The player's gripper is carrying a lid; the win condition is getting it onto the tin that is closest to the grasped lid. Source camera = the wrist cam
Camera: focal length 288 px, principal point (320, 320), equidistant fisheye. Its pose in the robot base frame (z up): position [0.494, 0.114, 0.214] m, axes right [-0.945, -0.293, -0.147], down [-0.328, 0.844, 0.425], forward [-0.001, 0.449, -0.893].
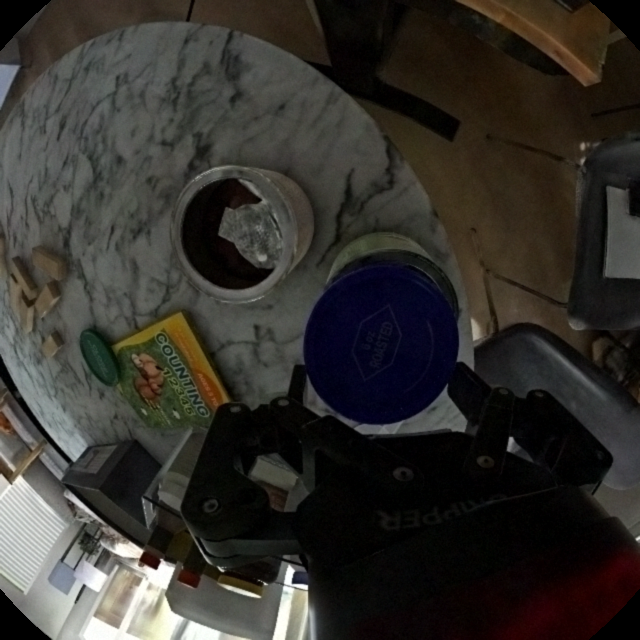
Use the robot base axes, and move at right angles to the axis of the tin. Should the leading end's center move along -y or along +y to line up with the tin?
-y
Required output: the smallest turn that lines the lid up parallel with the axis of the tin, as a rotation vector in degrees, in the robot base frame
[-23, 4, 0]
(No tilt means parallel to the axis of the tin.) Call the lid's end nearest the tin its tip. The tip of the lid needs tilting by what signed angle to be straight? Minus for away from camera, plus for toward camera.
+19°
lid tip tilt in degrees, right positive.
-15
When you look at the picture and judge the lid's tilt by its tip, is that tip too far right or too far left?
The tip is too far left.
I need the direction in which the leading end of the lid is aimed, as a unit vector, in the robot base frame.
[0.06, 0.40, -0.92]
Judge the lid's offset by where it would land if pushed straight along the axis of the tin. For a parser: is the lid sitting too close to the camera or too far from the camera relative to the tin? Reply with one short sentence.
It is too far from the camera.
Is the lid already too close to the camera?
No
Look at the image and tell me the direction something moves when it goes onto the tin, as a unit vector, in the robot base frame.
[0.00, 0.00, -1.00]
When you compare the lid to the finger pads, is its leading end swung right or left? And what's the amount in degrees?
Left, 2 degrees
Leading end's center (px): (383, 346)
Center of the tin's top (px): (389, 320)
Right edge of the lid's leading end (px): (454, 333)
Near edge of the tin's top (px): (379, 248)
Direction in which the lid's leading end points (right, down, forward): [-0.04, -0.07, 1.00]
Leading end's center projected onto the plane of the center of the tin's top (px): (382, 331)
